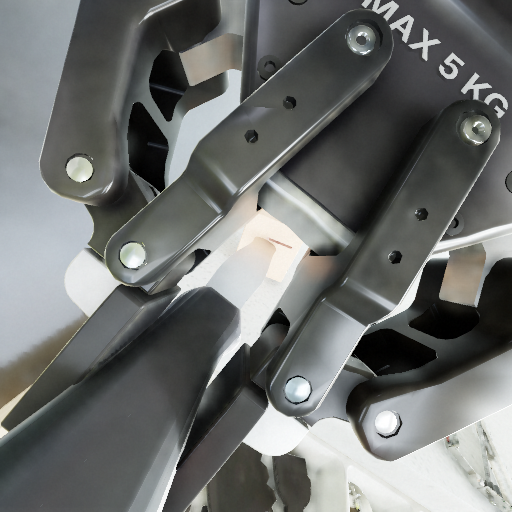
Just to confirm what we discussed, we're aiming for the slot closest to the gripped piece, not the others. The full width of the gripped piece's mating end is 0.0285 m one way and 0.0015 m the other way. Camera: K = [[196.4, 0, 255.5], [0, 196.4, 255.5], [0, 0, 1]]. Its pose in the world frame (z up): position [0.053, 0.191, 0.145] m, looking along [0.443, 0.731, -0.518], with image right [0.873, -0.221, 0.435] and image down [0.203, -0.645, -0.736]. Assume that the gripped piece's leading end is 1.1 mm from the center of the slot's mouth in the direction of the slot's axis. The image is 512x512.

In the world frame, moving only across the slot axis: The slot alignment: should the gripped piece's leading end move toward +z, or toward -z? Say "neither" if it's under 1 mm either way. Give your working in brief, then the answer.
Move to the right ≈ 15.6 mm, along [0.86, -0.41, 0.30]
Move further from the camera ≈ 0.1 mm, along [0.27, -0.13, -0.95]
z: 15.6 × 0.3 + 0.1 × -0.95 = 4.6 mm
So: +z
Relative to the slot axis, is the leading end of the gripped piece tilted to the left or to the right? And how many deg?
right, 3 deg
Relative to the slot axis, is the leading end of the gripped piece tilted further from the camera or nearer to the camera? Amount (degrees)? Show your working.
If it were straight, the gripped piece would be seen about 27° from end-on
It's seen about 13° from end-on
Its rear end leans 27 - 13 = 14° nearer to the camera, so its leading end points further from the camera
So: further, 14 deg
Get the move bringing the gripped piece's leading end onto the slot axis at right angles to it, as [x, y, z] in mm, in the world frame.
[13.5, -6.4, 4.6]
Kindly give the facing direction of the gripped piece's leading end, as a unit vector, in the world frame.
[0.53, 0.82, -0.22]
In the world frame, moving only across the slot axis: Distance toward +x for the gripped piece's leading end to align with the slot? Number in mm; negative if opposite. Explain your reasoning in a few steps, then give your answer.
Move to the right ≈ 15.6 mm, along [0.86, -0.41, 0.30]
Move further from the camera ≈ 0.1 mm, along [0.27, -0.13, -0.95]
x: 15.6 × 0.86 + 0.1 × 0.27 = 13.4 mm
So: 13.4
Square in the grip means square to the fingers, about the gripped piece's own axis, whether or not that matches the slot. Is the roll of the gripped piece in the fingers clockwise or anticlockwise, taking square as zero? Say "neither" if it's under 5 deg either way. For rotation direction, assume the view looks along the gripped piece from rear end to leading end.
anticlockwise
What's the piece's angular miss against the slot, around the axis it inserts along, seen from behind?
8 degrees clockwise
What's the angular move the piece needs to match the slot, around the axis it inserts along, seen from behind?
8 degrees counterclockwise
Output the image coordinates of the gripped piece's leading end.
[267, 241]
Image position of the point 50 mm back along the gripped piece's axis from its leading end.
[261, 250]
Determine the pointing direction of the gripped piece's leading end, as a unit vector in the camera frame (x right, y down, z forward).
[0.19, -0.26, 0.95]
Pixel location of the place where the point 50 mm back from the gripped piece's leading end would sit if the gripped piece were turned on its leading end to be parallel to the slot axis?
[261, 262]
